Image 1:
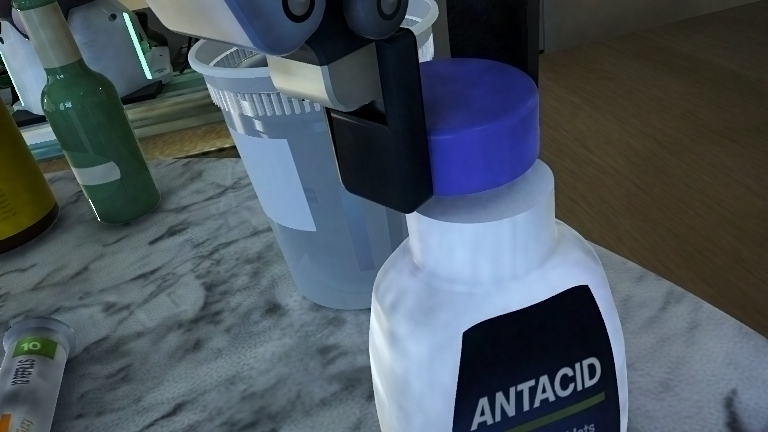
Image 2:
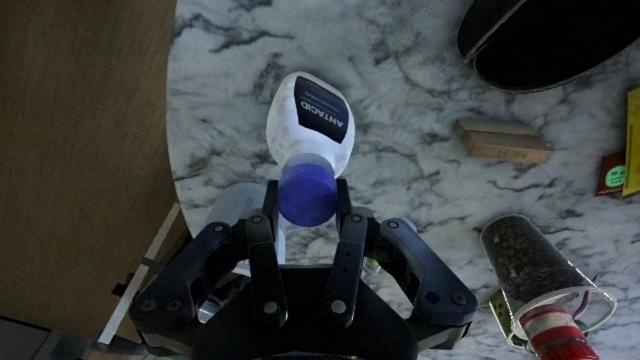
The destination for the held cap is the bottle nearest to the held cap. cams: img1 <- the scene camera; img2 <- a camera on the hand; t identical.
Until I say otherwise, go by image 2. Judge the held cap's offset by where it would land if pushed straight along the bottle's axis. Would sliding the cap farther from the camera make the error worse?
Yes
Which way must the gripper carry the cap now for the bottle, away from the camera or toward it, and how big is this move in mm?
Toward the camera, 6.1 mm.
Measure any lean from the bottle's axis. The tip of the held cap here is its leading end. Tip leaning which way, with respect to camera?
Away from the camera.
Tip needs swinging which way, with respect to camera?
Toward the camera.
